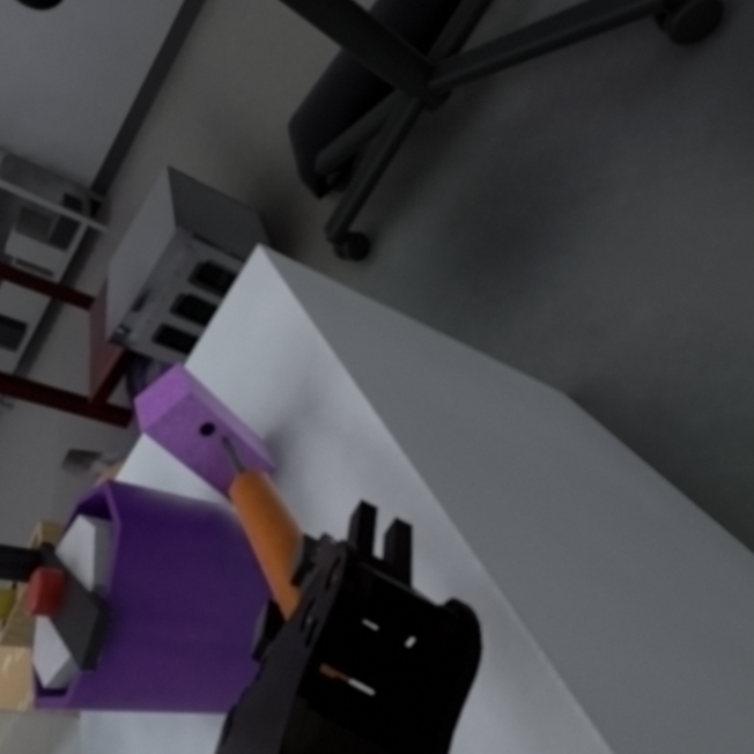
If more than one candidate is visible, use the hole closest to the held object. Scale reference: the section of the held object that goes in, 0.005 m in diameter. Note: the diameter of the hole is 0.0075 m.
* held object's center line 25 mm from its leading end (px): (236, 463)
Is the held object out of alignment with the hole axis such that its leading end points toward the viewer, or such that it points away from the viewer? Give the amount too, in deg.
away, 11°
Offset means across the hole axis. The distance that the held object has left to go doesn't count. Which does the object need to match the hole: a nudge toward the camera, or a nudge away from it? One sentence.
It needs a nudge toward the camera.
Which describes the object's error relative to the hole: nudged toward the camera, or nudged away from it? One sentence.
It's nudged away from the camera.
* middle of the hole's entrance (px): (207, 429)
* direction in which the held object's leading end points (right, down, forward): [-0.31, -0.23, 0.92]
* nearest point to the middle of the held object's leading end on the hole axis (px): (208, 431)
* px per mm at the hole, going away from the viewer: 1.7
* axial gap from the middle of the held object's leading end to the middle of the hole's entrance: 1.6 mm
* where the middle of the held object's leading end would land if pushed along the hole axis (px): (222, 435)
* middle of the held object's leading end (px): (223, 437)
